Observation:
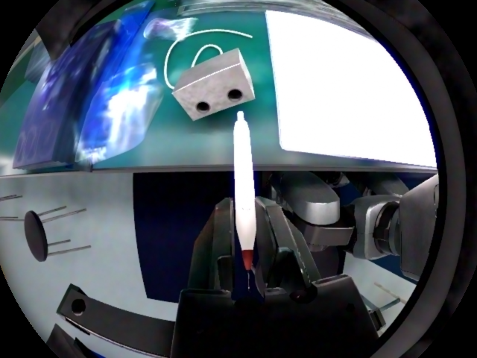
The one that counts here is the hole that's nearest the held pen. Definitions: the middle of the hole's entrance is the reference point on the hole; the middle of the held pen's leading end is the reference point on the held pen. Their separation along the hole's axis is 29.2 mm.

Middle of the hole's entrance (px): (235, 95)
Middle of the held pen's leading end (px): (240, 113)
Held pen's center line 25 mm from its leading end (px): (241, 134)
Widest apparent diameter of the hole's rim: 14 px
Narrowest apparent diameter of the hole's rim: 11 px
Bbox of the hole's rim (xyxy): [227, 89, 242, 101]
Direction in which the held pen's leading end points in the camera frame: [-0.03, -0.88, 0.48]
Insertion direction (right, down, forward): [-0.03, -0.86, 0.51]
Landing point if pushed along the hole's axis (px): (239, 95)

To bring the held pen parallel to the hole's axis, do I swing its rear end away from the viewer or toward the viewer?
Toward
